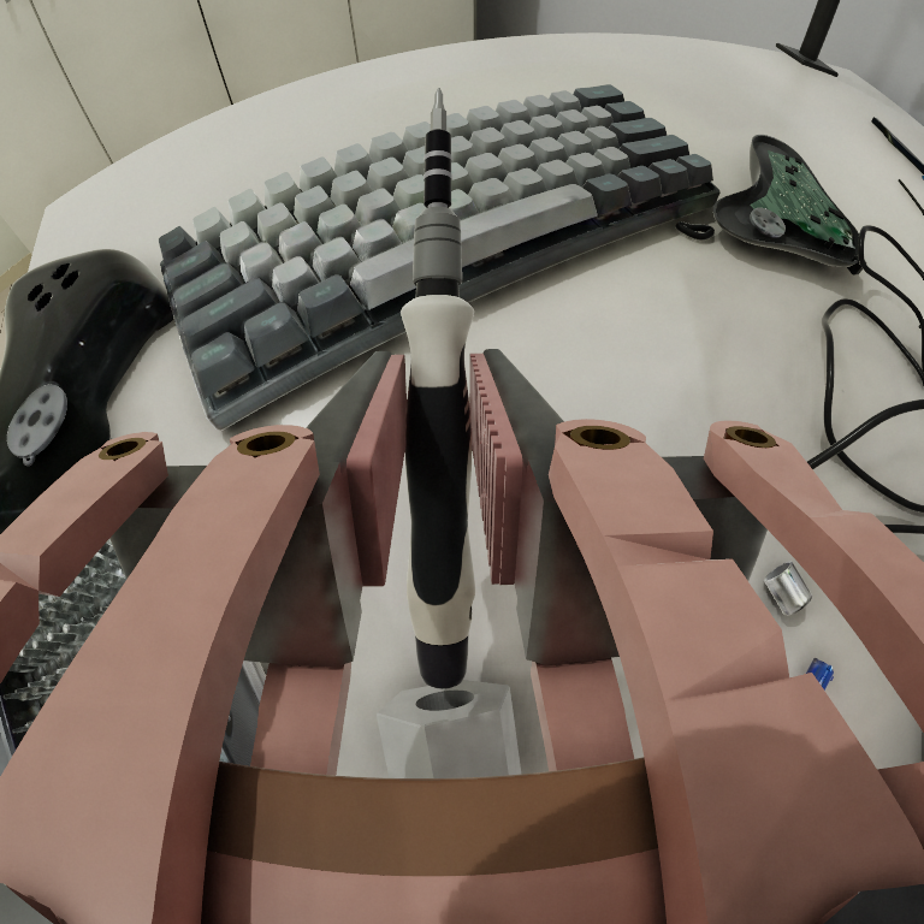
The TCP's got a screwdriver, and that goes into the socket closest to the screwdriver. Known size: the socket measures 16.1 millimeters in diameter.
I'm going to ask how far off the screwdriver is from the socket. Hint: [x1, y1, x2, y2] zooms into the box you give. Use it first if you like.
[340, 500, 610, 770]
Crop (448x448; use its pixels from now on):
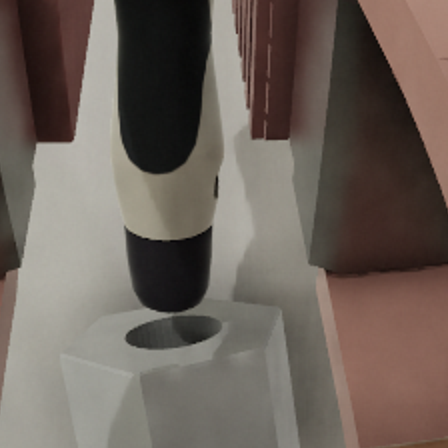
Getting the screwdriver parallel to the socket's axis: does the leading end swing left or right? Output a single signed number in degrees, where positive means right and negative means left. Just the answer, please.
6
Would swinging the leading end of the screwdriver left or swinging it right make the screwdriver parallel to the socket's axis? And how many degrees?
right, 6 degrees
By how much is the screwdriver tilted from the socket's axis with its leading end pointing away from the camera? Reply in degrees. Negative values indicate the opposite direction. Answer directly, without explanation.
16
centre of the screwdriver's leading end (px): [170, 302]
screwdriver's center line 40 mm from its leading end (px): [165, 59]
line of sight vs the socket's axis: 71 degrees
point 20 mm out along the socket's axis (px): [155, 213]
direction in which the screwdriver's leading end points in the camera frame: [0.01, 0.99, 0.11]
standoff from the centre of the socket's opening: 5.7 mm
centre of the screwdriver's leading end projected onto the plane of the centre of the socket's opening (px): [175, 335]
